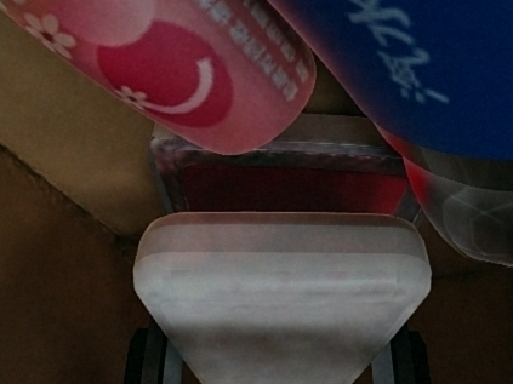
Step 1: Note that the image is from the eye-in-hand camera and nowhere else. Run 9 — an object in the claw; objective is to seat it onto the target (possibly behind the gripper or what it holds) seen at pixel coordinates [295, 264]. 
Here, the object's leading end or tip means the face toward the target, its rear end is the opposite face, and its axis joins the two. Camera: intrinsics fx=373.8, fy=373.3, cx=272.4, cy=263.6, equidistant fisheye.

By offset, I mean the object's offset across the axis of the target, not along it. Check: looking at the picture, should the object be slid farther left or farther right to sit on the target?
Farther right
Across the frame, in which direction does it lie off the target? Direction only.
left
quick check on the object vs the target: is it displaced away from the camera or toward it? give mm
toward the camera, 12.3 mm
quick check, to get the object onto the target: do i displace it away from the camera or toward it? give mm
away from the camera, 12.3 mm
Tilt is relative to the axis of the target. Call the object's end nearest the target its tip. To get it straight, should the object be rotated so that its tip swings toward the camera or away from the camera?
Toward the camera
